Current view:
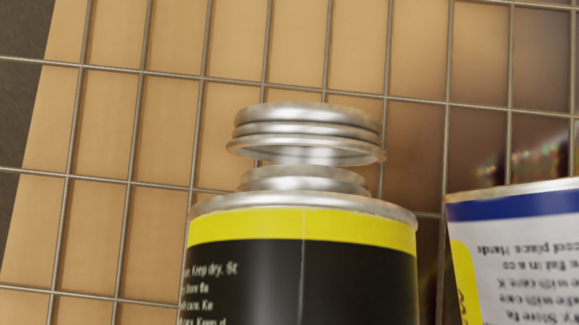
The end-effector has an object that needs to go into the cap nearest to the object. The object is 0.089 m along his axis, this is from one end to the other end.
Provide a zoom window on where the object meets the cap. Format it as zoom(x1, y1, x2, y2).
zoom(160, 15, 470, 325)
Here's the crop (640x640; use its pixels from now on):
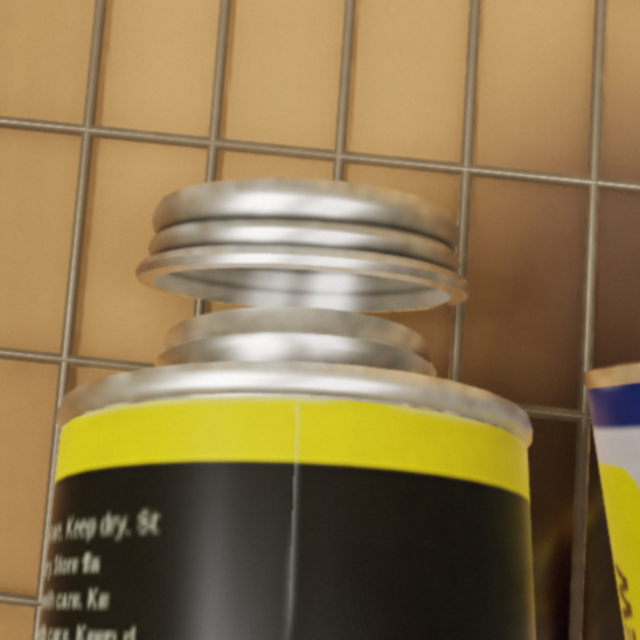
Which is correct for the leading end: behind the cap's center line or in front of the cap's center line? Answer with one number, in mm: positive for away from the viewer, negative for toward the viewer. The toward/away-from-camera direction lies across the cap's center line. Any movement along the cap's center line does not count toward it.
4.7
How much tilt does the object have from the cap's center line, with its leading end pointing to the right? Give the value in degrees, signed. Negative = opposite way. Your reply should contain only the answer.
-1
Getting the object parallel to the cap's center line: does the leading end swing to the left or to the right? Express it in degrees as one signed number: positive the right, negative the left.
1
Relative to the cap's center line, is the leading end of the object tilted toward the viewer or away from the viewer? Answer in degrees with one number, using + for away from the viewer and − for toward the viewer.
12
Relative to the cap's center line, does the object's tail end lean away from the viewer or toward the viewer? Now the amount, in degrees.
Toward, 12°
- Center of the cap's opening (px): (301, 292)
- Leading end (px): (295, 349)
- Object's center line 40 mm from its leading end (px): (286, 625)
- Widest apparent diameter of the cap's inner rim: 296 px
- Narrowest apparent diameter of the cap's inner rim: 41 px
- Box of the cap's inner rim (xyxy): [154, 267, 450, 311]
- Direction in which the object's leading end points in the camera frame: [0.04, -0.94, 0.33]
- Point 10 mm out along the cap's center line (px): (297, 359)
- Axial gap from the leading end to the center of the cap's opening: 8.1 mm
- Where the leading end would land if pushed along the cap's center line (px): (298, 296)
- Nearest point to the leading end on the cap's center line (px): (298, 346)
